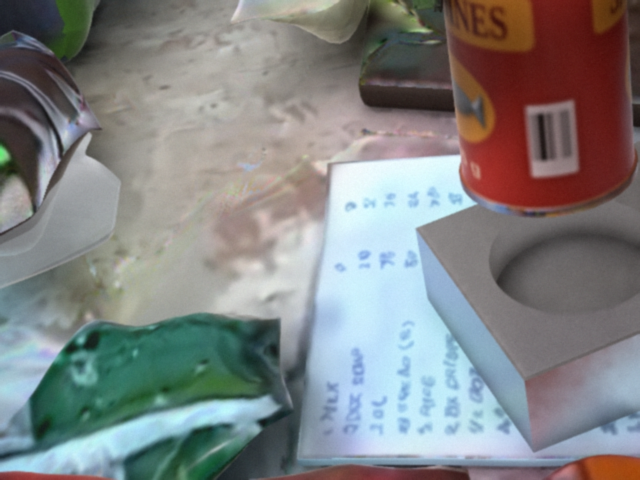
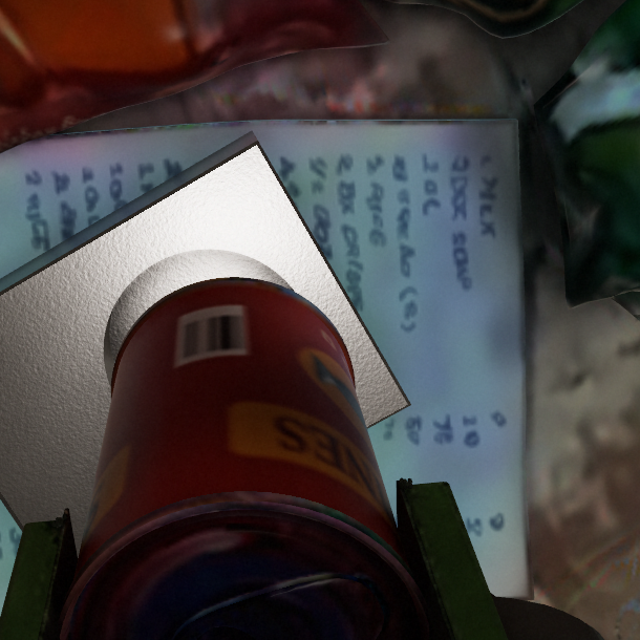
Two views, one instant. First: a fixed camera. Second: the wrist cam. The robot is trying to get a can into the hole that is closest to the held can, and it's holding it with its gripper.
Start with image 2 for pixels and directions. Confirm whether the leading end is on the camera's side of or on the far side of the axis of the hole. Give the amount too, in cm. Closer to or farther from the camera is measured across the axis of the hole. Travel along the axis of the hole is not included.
0.3 cm to the camera's side
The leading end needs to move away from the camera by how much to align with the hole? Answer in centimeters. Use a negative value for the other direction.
0.3
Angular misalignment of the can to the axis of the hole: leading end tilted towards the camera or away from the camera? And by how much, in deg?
8 degrees towards
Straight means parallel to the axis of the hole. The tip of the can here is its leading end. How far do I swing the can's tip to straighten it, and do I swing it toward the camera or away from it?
8°, away from the camera
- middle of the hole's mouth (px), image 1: [575, 253]
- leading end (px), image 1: [548, 170]
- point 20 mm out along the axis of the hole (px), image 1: [570, 206]
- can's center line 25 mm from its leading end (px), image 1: [542, 99]
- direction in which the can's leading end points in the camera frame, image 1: [0.14, 0.83, 0.54]
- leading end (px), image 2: [232, 388]
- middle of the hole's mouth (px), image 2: [208, 352]
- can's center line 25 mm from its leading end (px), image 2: [235, 446]
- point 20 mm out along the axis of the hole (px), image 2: [208, 377]
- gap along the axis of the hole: 3.8 cm
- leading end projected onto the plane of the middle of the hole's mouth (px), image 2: [229, 339]
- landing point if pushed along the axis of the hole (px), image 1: [557, 261]
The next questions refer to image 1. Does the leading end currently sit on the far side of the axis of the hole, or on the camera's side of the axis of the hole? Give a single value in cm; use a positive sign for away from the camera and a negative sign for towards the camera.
-0.3
